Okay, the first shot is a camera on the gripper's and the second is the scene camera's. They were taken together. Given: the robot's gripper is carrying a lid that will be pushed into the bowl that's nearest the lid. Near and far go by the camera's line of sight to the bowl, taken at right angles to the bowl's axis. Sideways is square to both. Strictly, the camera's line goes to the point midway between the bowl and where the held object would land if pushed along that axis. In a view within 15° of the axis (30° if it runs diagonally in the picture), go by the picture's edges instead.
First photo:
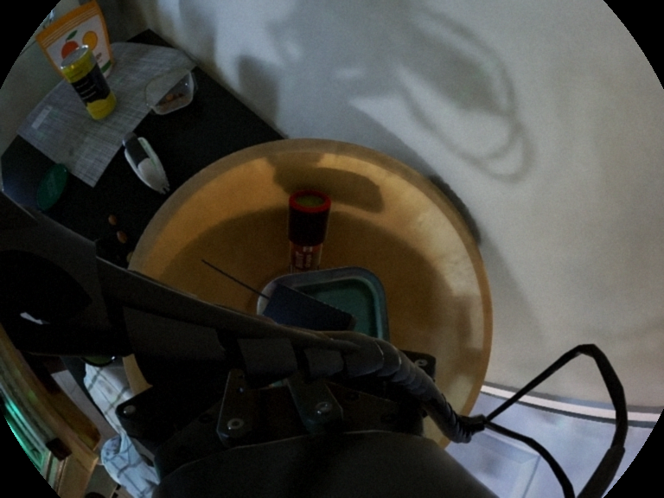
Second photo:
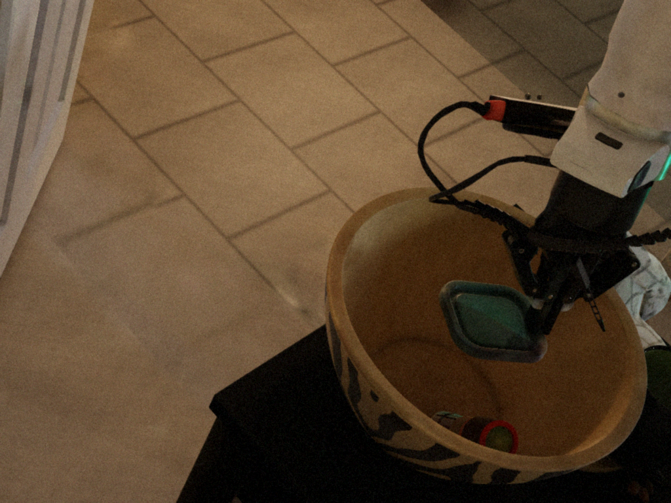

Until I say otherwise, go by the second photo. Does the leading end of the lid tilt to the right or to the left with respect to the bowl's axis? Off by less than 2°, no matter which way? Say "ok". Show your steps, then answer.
Leading end at (491, 323)
10 mm back along its center line: (495, 315)
If it were straight, that would be at (495, 316)
The difference has a component of 1.1 px to the left
At about 1.13 px/mm, that's 1.1 / 1.13 = 1.0 mm
Its tail end leans asin(1.0 / 10) = 6° that way, so its leading end points to the right
Final answer: right
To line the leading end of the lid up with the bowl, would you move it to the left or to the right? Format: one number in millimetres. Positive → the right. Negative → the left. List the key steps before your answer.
Leading end at (491, 323), bowl at (464, 354)
Gap along the axis ≈ 51.2 mm
Pushed straight in, it lands at (467, 355)
Its miss has a component of 3.3 px to the right
Scale that way ≈ 1.08 px/mm
Offset = 3.3 / 1.08 = 3.1 mm
Final answer: -3.1
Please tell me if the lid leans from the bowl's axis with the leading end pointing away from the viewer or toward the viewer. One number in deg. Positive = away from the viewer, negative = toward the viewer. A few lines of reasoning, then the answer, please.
If it were straight, the lid would be seen about 47° from end-on
It's seen about 52° from end-on
Its tail end leans 52 - 47 = 5° away from the viewer, so its leading end points toward the viewer
Final answer: -5
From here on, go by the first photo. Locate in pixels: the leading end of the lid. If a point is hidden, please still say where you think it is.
(327, 334)
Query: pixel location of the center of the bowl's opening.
(317, 328)
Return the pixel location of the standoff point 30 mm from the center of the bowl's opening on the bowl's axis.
(325, 331)
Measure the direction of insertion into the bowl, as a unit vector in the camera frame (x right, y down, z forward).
[-0.25, 0.22, 0.94]
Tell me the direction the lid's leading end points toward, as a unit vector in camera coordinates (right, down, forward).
[-0.28, 0.09, 0.96]
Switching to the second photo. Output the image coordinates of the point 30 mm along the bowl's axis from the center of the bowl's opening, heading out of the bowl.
(477, 335)
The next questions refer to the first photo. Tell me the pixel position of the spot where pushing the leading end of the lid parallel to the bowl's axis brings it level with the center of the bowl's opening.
(314, 328)
